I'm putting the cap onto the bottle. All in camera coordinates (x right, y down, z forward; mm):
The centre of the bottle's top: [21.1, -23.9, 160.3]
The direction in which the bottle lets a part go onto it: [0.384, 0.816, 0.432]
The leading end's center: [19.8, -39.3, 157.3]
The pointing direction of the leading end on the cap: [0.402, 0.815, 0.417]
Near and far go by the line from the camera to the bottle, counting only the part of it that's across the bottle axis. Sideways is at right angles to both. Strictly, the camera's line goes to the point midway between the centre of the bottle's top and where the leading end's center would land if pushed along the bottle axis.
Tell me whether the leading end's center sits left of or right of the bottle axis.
right
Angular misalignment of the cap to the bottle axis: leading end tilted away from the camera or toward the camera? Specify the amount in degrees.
toward, 1 degree
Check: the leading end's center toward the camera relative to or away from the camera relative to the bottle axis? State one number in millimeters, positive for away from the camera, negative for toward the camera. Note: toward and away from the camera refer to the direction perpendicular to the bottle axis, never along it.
5
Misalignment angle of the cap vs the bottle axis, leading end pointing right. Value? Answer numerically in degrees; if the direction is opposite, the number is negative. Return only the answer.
1
